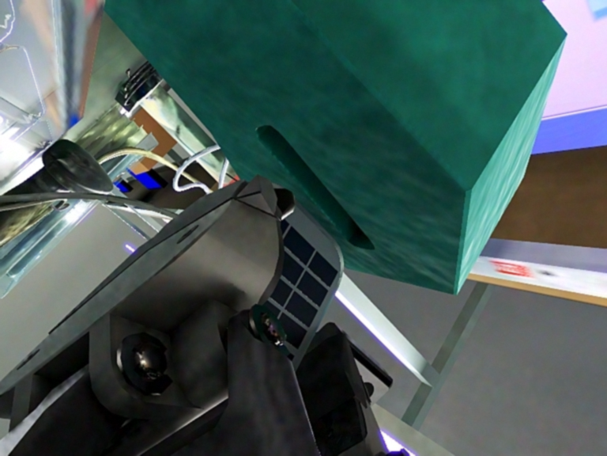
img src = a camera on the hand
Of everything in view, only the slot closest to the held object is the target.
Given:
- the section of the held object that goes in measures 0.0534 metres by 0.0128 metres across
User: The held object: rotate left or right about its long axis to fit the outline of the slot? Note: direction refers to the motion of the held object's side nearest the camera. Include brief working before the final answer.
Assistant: Across its leading end, its midline runs from (269, 178) to (335, 247)
Matched to the slot, that would run from (267, 179) to (338, 247)
So it's rolled about 5° right
Final answer: left

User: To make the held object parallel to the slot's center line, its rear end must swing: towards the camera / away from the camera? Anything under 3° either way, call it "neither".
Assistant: away

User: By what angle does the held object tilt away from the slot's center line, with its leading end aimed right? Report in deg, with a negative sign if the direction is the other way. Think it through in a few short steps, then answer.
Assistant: Leading end at (304, 215)
50 mm back along its center line: (228, 343)
If it were straight, that would be at (213, 332)
The difference has a component of 18.0 px right
At about 3.2 px/mm, that's 18.0 / 3.2 = 5.6 mm
Its rear end leans asin(5.6 / 50) = 6° that way, so its leading end points left
Final answer: -6

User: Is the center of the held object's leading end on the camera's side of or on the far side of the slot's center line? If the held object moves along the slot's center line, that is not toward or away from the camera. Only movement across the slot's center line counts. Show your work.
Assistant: Leading end at (304, 215), slot at (318, 193)
Gap along the axis ≈ 1.6 mm
Pushed straight in, it lands at (307, 212)
Its miss has a component of 20.8 px away from the camera
Scale that way ≈ 1.1 px/mm
Offset = 20.8 / 1.1 = 18.9 mm
Final answer: far side
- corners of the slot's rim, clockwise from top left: (250, 130), (271, 122), (379, 251), (352, 246)
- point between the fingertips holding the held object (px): (259, 291)
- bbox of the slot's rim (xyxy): [250, 122, 379, 251]
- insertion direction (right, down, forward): [0.58, -0.75, 0.31]
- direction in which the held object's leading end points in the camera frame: [0.47, -0.80, 0.37]
